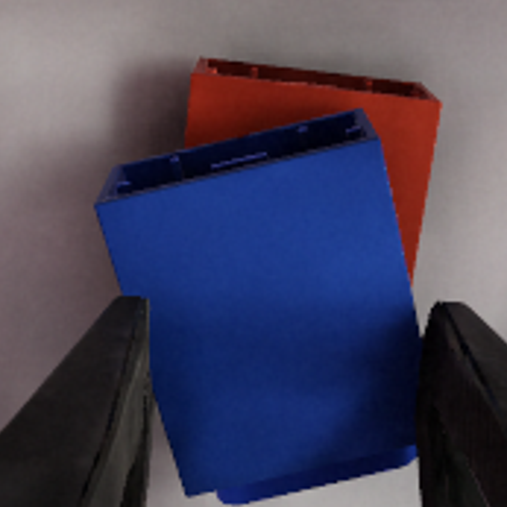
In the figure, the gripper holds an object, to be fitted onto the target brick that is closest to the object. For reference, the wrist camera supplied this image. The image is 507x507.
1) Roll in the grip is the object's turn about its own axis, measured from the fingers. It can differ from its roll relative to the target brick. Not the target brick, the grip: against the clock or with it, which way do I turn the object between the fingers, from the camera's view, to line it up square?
with
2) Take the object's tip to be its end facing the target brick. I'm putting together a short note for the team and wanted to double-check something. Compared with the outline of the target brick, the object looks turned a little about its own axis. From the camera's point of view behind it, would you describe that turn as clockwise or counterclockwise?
Counterclockwise
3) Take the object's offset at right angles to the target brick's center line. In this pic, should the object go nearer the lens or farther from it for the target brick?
Nearer
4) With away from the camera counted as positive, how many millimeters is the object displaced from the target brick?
5.0 mm
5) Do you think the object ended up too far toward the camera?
No
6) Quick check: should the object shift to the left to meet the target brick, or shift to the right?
It should shift to the right.
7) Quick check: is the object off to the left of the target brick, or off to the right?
It's off to the left.
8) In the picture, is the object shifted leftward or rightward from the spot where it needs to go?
It's shifted leftward.
